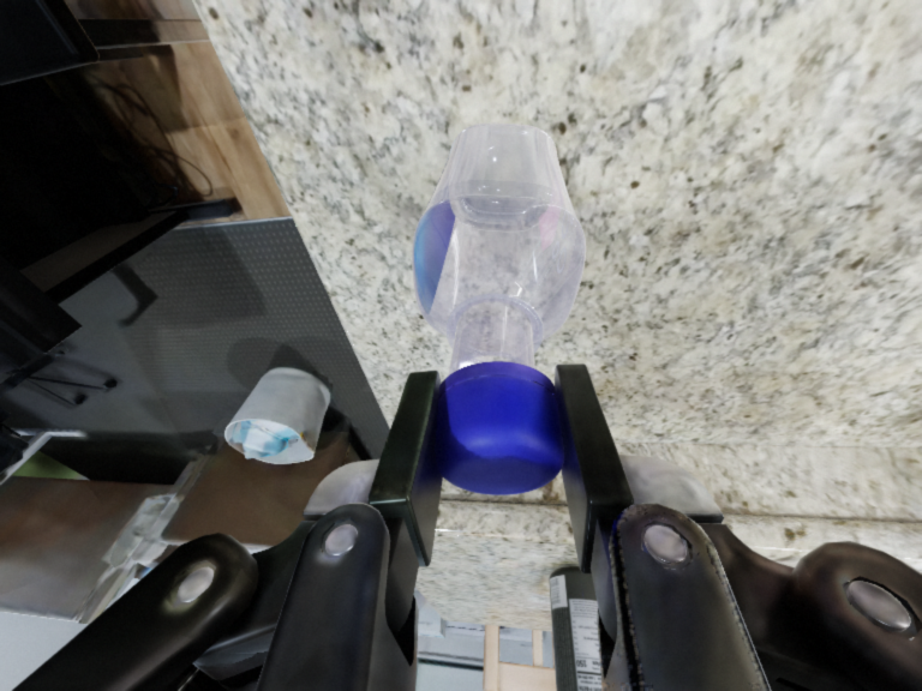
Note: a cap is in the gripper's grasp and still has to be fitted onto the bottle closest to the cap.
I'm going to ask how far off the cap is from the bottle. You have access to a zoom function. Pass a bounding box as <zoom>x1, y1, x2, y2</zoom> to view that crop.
<zoom>390, 310, 630, 550</zoom>
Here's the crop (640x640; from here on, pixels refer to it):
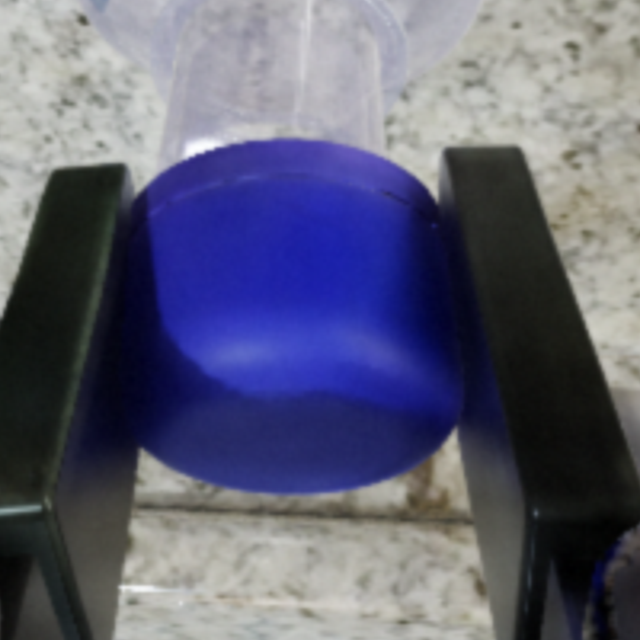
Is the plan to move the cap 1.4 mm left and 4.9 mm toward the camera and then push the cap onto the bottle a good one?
No. That move goes the wrong way. Tilt the cap's back end 4° left and 4° toward the camera, pivoting on its leading end. Move the cap 1.4 mm left and 4.9 mm away from the camera. Then guide it straight on.
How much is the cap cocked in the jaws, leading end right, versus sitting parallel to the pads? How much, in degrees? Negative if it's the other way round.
0
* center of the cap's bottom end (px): (281, 237)
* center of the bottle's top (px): (269, 193)
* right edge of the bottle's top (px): (388, 200)
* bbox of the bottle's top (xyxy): [155, 110, 388, 264]
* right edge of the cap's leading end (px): (441, 238)
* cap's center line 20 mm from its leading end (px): (288, 440)
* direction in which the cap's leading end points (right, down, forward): [0.04, -0.74, 0.67]
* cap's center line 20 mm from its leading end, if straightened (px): (274, 431)
